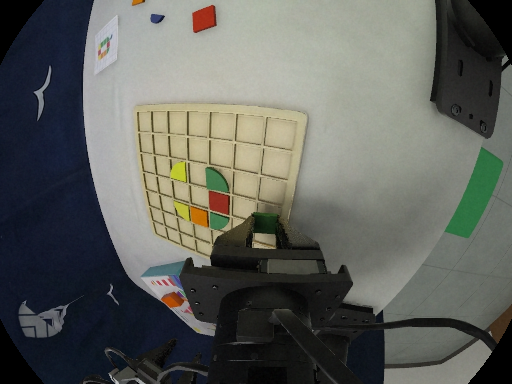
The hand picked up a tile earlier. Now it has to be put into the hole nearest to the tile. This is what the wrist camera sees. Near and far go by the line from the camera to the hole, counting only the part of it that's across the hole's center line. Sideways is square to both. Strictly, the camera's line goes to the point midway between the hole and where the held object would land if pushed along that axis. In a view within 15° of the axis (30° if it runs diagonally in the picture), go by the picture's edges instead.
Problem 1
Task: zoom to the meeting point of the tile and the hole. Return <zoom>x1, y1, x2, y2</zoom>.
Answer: <zoom>220, 170, 320, 270</zoom>
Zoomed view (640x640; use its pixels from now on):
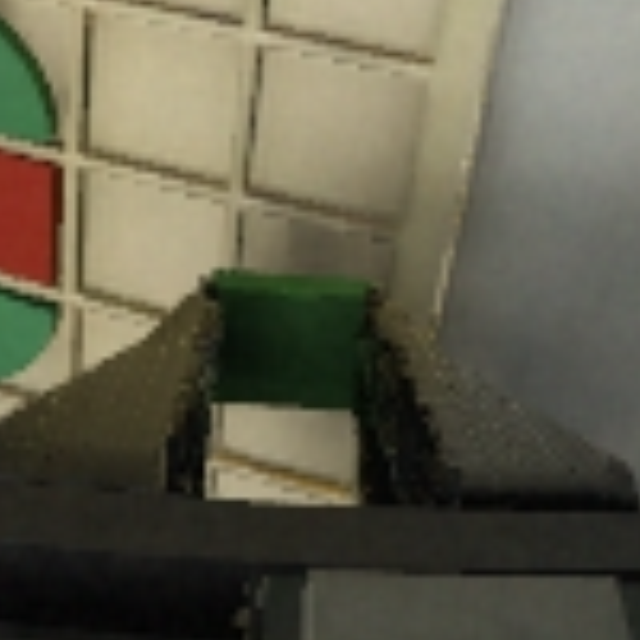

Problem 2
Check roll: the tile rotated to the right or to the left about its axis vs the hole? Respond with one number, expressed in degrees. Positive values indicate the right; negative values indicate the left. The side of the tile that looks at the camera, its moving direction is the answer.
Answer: 0

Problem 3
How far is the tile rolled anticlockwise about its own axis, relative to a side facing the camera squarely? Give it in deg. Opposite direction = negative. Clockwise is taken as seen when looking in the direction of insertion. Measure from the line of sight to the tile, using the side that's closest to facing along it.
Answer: -4

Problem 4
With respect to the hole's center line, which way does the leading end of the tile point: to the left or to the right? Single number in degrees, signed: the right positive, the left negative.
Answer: -19

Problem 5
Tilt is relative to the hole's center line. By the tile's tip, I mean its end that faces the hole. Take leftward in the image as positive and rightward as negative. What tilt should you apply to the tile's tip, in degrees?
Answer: -19°

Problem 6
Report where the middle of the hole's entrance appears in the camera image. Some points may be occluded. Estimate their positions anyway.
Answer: (308, 295)

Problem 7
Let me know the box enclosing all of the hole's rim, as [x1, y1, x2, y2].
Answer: [225, 206, 400, 379]

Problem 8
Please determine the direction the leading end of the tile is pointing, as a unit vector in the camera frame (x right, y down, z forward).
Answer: [0.04, -0.57, 0.82]

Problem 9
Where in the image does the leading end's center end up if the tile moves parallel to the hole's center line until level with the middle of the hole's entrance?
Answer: (308, 295)
